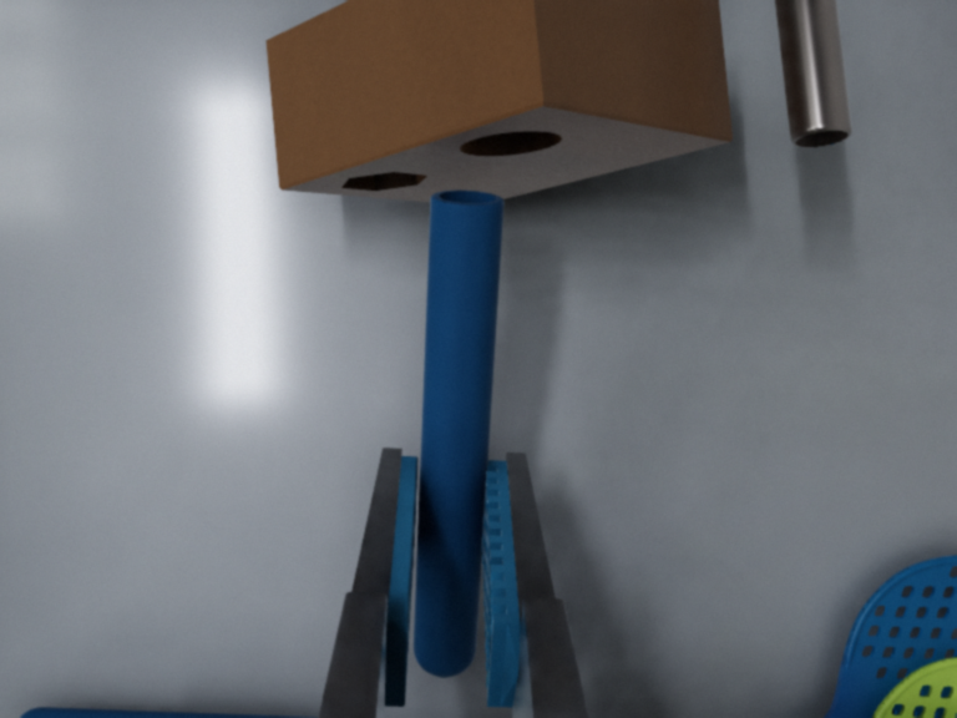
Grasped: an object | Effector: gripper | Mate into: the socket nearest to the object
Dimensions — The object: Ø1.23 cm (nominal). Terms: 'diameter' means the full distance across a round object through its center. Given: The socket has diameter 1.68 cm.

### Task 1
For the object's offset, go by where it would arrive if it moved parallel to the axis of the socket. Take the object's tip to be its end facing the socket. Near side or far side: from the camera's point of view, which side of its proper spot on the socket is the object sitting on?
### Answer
Far side
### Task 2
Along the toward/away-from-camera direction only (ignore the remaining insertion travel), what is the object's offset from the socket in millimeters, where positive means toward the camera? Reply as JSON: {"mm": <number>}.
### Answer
{"mm": -2.2}
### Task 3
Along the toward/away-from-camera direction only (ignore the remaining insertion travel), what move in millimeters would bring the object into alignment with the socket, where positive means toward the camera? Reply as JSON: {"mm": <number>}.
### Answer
{"mm": 2.2}
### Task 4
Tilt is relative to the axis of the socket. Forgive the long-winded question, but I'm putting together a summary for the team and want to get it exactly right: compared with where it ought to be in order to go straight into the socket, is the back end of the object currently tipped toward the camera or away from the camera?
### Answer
Away
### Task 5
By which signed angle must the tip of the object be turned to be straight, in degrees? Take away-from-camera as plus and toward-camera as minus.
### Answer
+22°
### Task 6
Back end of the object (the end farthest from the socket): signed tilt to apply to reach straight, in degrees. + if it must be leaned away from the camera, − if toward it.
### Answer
-22°
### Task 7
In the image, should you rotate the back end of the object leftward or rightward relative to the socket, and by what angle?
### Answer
Rightward, 9°
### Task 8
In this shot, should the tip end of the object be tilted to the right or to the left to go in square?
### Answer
It should be tilted to the left.
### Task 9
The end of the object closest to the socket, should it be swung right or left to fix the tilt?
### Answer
It should be swung left.
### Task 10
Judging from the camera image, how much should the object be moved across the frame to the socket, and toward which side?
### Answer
8.0 mm toward the right
